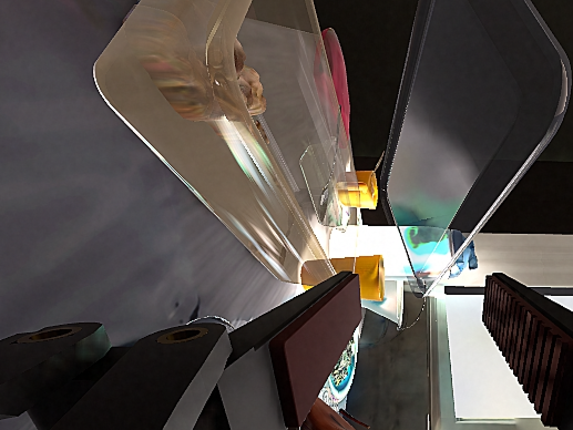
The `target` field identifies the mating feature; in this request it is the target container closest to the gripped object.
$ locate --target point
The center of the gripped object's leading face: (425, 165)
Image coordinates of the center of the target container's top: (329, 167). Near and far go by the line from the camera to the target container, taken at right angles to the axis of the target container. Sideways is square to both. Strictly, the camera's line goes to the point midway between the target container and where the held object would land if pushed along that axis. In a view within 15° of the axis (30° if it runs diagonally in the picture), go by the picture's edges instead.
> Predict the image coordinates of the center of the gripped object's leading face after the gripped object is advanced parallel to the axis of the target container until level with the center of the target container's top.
(322, 163)
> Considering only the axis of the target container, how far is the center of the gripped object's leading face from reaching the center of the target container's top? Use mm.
94 mm
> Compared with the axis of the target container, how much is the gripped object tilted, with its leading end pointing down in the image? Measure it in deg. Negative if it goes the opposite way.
0
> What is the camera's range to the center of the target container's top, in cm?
32.1 cm
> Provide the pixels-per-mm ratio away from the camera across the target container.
0.3
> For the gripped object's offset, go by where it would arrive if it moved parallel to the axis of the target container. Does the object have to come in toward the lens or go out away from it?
out
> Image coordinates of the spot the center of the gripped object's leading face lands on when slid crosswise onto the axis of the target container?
(424, 169)
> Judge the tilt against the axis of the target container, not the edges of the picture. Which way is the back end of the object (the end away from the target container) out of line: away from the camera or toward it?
Away from the camera
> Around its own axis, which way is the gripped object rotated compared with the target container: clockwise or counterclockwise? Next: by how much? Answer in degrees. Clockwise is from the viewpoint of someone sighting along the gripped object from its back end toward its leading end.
3 deg counterclockwise
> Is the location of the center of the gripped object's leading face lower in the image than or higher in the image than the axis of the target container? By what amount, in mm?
3 mm higher
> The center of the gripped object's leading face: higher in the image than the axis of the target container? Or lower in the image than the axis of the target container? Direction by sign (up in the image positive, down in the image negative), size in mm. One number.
+3
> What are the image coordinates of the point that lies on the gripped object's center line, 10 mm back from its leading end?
(434, 166)
